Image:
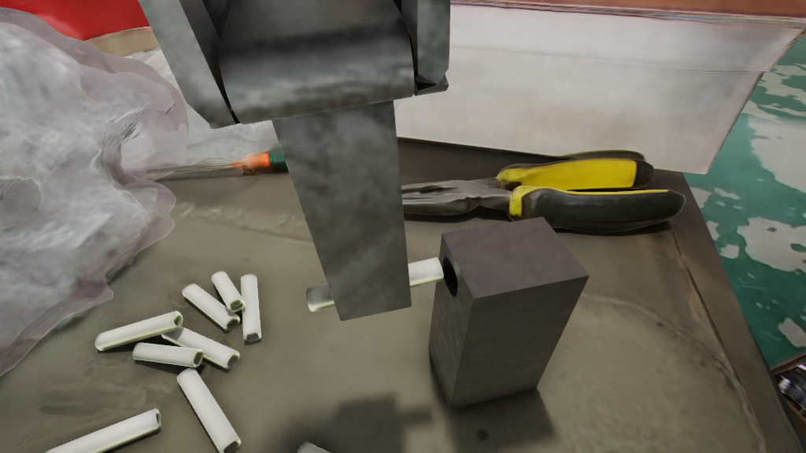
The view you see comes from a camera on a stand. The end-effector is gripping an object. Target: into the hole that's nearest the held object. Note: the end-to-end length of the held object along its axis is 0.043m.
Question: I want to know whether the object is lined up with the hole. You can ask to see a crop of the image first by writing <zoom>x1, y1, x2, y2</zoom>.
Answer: <zoom>380, 210, 490, 320</zoom>
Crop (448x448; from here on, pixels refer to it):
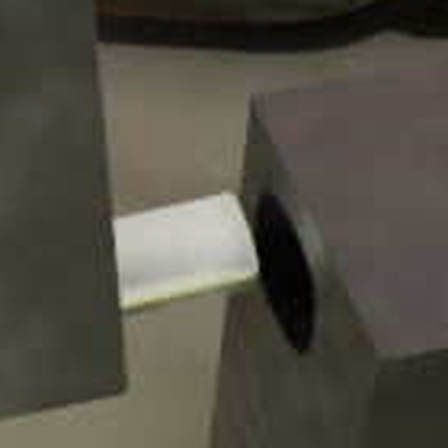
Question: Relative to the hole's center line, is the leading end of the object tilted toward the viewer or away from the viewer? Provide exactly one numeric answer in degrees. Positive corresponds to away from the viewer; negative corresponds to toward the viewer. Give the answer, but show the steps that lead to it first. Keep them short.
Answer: Leading end at [246, 238]
10 mm back along its center line: [122, 267]
If it were straight, that would be at [123, 260]
The difference has a component of 4.2 px away from the viewer
At about 2.74 px/mm, that's 4.2 / 2.74 = 1.5 mm
Its back end leans asin(1.5 / 10) = 9° that way, so its leading end points toward the viewer
Answer: -9
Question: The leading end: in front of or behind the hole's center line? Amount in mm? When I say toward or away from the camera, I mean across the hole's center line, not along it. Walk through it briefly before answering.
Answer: Leading end at [246, 238], hole at [283, 271]
Gap along the axis ≈ 3.4 mm
Pushed straight in, it lands at [287, 230]
Its miss has a component of 11.2 px toward the viewer
Scale that way ≈ 3.82 px/mm
Offset = 11.2 / 3.82 = 2.9 mm
Answer: In front, 2.9 mm
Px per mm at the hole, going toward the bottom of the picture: 12.6
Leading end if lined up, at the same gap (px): [243, 279]
